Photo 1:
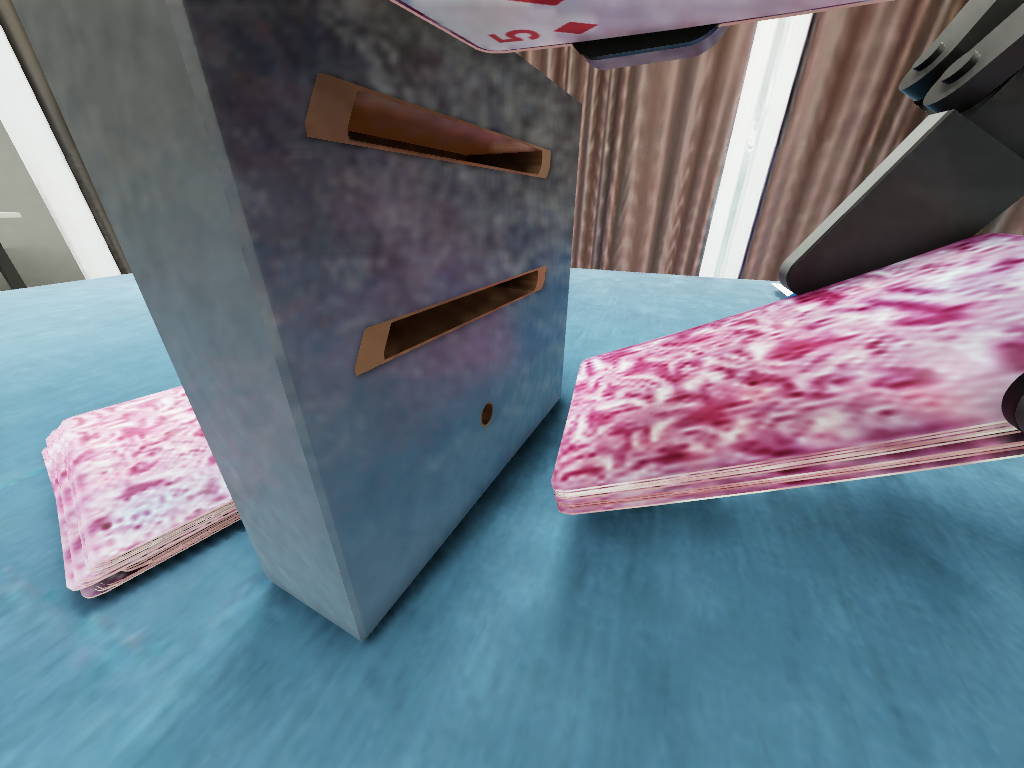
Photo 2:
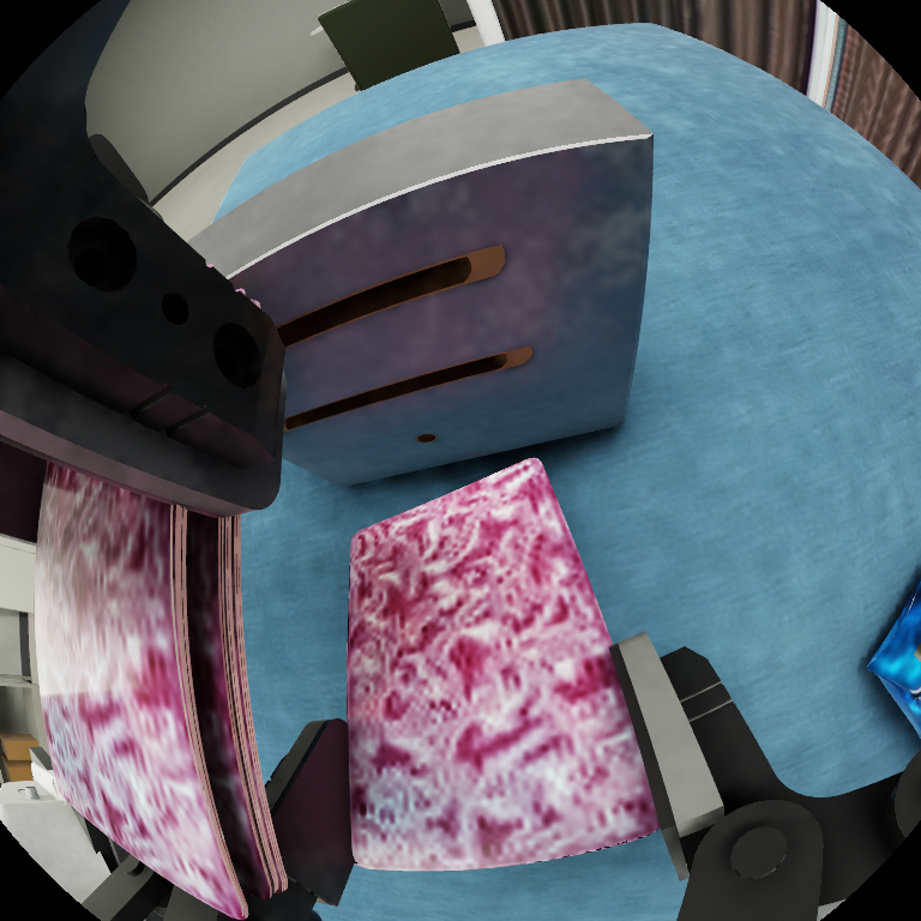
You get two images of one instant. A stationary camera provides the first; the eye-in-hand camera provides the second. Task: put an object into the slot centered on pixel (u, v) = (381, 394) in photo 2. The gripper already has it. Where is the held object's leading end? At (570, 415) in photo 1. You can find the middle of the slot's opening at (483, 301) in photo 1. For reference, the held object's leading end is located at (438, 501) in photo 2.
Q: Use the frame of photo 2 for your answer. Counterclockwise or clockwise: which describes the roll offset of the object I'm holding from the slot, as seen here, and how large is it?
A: Counterclockwise, 4.5°.
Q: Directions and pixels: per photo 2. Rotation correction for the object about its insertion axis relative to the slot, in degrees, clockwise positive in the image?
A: +4.5
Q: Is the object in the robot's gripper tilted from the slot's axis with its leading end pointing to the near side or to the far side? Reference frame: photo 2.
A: Far side
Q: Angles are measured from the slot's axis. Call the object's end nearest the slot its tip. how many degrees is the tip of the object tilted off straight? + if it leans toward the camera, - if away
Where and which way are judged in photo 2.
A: -27.9°
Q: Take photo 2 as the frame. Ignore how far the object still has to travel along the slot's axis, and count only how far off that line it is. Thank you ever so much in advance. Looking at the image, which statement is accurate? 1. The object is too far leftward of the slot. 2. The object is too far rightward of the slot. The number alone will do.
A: 2
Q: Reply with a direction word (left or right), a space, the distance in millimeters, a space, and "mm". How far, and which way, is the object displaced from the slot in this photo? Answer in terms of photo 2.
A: right 12.1 mm
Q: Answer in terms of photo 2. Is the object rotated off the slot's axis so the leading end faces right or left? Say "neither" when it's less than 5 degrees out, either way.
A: neither
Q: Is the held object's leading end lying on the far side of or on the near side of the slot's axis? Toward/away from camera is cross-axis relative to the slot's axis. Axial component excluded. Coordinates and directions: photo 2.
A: Far side
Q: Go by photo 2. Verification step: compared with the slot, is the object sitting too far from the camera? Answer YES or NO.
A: YES
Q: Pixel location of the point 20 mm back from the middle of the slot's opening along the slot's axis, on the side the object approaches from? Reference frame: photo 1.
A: (570, 313)
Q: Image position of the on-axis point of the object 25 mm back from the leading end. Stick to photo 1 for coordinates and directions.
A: (684, 386)
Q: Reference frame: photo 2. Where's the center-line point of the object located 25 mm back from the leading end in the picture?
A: (447, 580)
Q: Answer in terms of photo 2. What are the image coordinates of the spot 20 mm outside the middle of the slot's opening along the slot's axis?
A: (385, 473)
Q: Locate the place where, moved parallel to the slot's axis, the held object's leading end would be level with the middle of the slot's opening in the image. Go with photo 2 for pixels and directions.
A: (430, 431)
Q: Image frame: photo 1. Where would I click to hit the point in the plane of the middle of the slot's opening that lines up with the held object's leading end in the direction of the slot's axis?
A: (492, 396)
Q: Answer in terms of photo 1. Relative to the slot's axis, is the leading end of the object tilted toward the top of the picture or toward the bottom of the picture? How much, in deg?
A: 27.8 degrees down
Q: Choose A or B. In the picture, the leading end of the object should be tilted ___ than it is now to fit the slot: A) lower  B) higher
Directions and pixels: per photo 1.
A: B
